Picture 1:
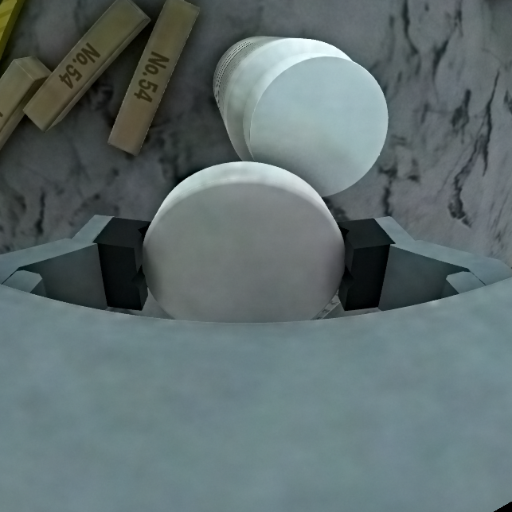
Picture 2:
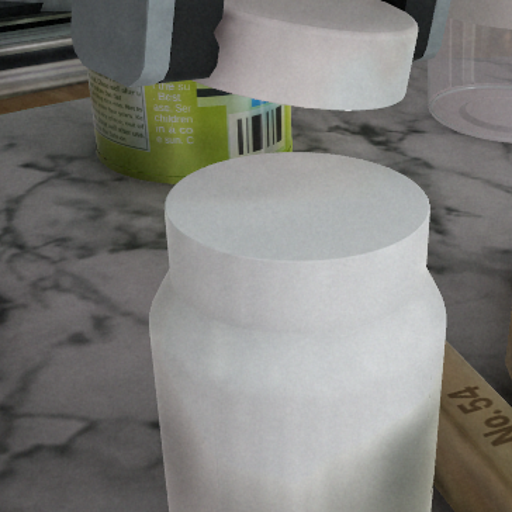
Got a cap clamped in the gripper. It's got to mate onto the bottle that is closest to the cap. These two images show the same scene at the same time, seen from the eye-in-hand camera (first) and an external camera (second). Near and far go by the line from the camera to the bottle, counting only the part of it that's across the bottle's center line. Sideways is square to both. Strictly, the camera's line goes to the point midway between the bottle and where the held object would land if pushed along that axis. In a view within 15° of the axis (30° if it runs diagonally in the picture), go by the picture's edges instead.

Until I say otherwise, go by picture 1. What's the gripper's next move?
Swing the cap's rear end 4.6° to the right and 8.2° away from the viewer, pivoting on its leading end. Move the cap 0.0340 m to the right and 0.0121 m toward the viewer. Then guide it straight on.
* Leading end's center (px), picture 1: (243, 246)
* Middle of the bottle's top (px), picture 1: (323, 130)
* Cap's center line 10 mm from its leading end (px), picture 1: (243, 266)
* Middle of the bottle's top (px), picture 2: (299, 199)
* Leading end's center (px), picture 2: (279, 67)
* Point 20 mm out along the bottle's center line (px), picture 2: (298, 73)
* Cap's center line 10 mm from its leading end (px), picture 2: (287, 12)
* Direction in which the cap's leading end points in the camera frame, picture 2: [-0.21, 0.87, 0.44]
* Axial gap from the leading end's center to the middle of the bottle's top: 0.0102 m
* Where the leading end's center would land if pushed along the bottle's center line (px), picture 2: (280, 120)
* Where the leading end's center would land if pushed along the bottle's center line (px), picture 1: (238, 226)
